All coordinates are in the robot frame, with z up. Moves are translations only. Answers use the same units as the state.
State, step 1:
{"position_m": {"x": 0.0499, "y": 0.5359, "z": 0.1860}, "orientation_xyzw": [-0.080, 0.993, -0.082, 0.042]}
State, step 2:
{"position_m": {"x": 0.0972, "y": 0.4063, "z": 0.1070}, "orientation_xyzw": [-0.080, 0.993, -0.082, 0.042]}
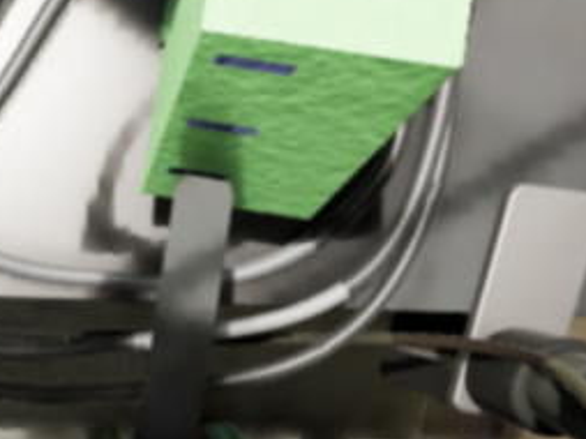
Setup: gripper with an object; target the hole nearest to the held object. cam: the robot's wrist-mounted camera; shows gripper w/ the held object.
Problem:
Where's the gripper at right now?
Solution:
{"x": 0.0972, "y": 0.4063, "z": 0.1070}
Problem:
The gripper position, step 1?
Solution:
{"x": 0.0499, "y": 0.5359, "z": 0.1860}
